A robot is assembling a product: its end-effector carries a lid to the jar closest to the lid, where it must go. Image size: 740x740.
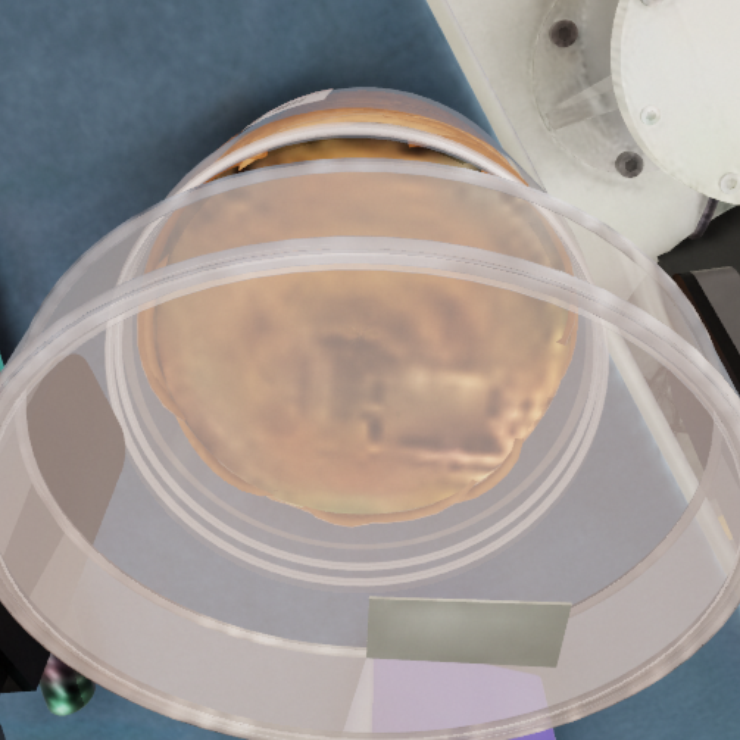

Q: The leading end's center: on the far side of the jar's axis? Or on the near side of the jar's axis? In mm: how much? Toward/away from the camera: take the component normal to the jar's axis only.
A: 3.0 mm to the near side
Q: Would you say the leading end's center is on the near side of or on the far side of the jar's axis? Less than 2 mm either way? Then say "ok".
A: near side
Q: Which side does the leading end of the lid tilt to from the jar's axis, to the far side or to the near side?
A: near side
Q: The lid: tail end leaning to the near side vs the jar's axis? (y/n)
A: no
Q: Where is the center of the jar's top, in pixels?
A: (356,380)
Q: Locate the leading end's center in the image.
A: (369,466)
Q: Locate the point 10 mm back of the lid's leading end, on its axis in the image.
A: (367,537)
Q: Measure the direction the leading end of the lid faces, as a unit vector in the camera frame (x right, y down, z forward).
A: [0.01, -0.57, 0.82]
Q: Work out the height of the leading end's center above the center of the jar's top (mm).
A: 29.2
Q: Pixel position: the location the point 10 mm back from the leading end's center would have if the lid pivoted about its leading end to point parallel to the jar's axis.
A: (367,517)
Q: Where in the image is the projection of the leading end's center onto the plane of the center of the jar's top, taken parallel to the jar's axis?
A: (373,363)
